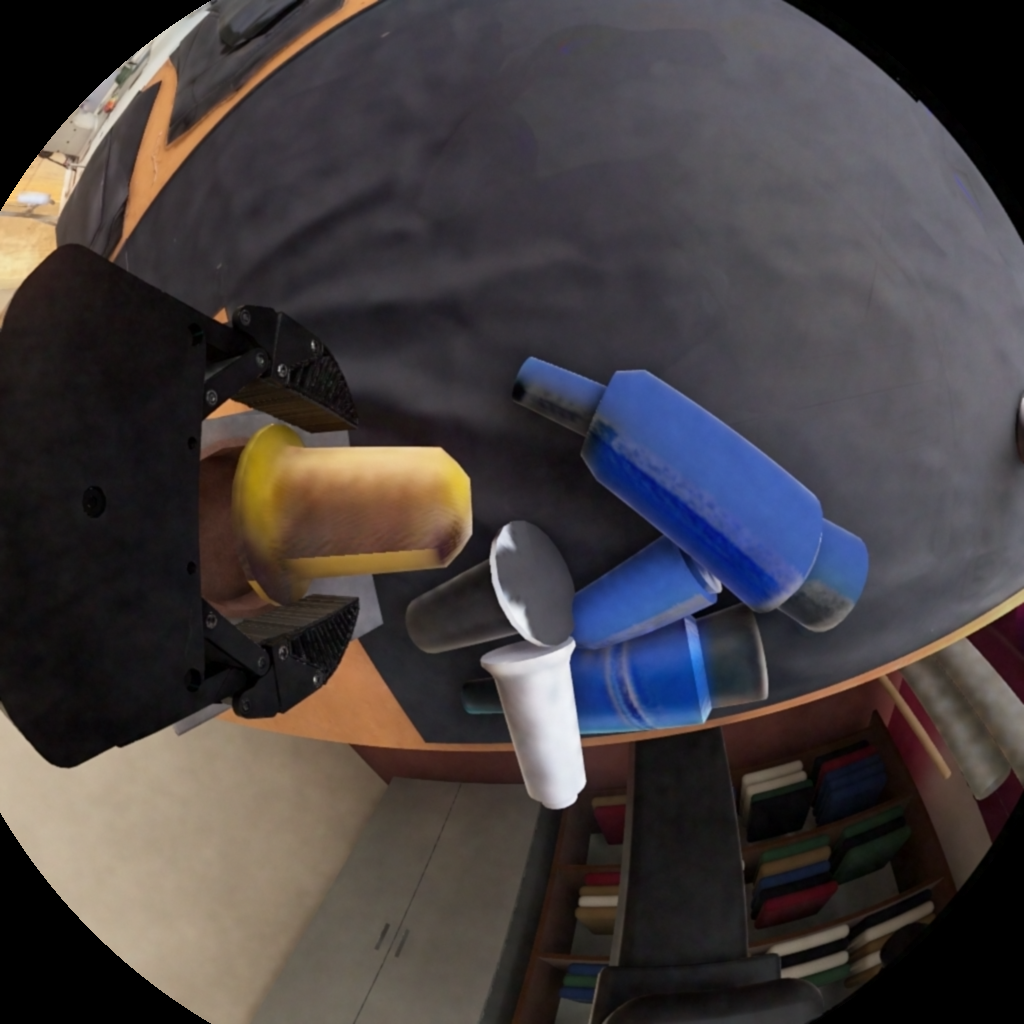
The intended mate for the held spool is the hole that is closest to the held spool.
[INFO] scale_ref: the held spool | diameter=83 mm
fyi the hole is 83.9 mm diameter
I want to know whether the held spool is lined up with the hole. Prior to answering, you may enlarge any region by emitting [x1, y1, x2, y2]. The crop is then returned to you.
[100, 290, 520, 710]
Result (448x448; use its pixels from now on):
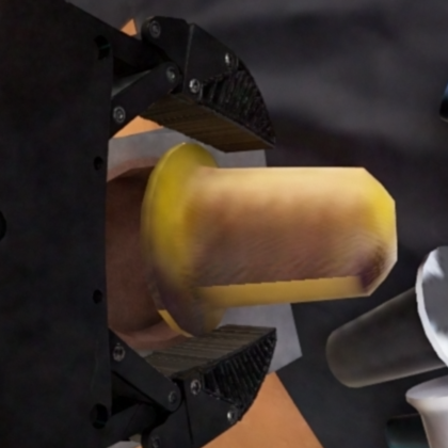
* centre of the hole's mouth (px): (156, 253)
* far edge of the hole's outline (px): (225, 249)
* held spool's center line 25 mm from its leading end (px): (243, 237)
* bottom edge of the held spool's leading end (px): (200, 335)
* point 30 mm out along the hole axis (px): (184, 253)
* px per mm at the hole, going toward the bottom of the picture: 2.1
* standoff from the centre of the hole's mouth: 29.6 mm
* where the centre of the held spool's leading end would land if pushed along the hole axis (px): (164, 241)
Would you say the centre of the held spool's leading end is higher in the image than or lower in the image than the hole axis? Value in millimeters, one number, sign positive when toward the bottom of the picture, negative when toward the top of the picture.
-5.5
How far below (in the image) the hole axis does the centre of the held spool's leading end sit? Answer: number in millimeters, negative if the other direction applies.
-5.5
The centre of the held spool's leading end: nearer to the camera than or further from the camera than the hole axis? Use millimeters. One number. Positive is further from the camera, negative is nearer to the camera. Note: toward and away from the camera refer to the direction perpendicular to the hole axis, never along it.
+4.9
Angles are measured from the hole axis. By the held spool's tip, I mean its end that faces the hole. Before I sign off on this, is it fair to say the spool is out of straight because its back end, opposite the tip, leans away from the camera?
Yes
